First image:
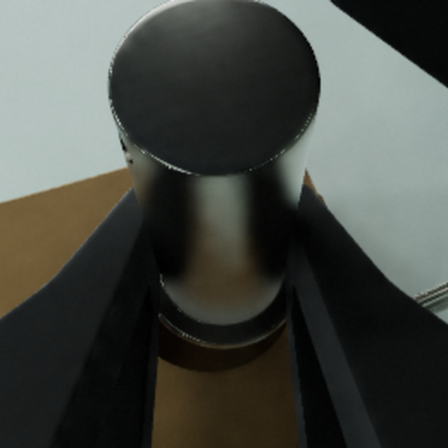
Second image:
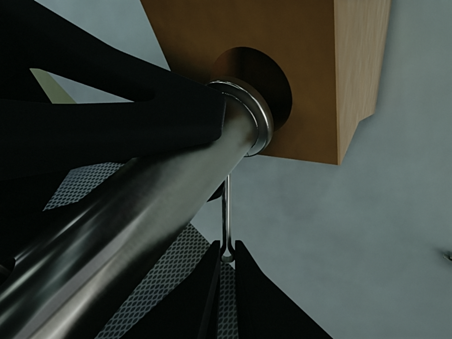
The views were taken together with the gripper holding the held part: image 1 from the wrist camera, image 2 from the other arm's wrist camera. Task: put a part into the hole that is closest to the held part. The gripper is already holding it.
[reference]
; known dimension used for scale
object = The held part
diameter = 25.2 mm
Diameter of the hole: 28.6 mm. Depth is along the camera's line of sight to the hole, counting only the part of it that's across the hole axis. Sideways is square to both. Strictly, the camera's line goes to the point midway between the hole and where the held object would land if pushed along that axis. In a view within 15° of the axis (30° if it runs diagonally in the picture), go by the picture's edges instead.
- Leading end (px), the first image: (222, 272)
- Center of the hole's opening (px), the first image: (208, 288)
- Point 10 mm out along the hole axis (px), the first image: (206, 273)
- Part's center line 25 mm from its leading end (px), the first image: (220, 222)
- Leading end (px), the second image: (235, 117)
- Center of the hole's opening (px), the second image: (247, 96)
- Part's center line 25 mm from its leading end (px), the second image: (181, 170)
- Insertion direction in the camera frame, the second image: [0.54, -0.64, 0.55]
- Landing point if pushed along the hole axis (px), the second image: (249, 103)
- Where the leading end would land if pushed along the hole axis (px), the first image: (223, 285)

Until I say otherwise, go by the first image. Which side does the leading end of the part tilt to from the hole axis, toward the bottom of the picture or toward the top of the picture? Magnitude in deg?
0.0°

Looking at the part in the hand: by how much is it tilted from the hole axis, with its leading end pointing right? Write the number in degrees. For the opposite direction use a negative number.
0.2

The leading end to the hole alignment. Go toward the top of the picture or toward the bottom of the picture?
Down

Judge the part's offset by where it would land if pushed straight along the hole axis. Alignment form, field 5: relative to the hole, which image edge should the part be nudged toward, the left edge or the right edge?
Left edge

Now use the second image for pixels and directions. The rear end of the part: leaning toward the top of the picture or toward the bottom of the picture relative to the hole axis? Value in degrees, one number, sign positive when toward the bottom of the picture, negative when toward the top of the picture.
-0.1
